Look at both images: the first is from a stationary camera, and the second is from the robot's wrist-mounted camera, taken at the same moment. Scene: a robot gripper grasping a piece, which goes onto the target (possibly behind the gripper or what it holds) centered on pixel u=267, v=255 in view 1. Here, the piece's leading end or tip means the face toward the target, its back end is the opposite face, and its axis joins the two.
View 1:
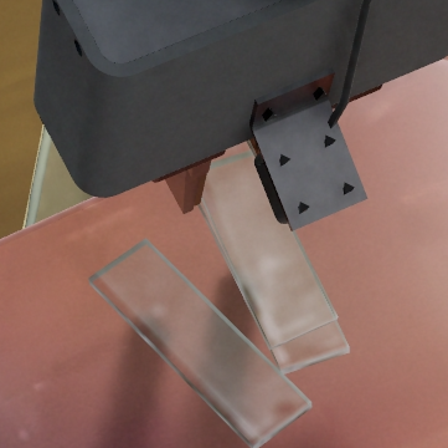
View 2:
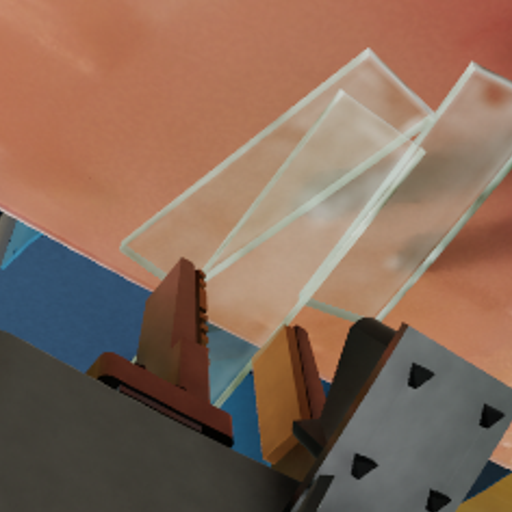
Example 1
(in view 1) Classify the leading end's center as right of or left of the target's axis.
Left
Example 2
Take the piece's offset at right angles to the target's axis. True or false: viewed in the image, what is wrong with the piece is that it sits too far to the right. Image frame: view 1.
False
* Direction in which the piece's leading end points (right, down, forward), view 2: [-0.16, -0.33, 0.93]
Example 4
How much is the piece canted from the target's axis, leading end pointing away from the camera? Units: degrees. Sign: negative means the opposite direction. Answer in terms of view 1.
19
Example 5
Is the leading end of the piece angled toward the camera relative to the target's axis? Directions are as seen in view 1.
No
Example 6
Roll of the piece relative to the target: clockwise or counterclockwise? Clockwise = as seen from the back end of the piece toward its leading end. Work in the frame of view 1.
Counterclockwise
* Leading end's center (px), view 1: (243, 216)
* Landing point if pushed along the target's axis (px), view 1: (246, 249)
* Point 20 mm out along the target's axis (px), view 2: (264, 243)
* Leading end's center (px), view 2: (266, 266)
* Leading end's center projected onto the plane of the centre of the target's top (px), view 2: (268, 213)
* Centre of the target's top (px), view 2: (266, 190)
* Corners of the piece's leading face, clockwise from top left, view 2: (340, 88), (421, 147), (201, 419), (119, 376)
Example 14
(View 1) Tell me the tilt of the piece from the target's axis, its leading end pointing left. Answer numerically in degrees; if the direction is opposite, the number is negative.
11
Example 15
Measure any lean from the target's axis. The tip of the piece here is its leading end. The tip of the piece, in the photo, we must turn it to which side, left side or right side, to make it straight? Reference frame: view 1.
right
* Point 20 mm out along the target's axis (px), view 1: (265, 222)
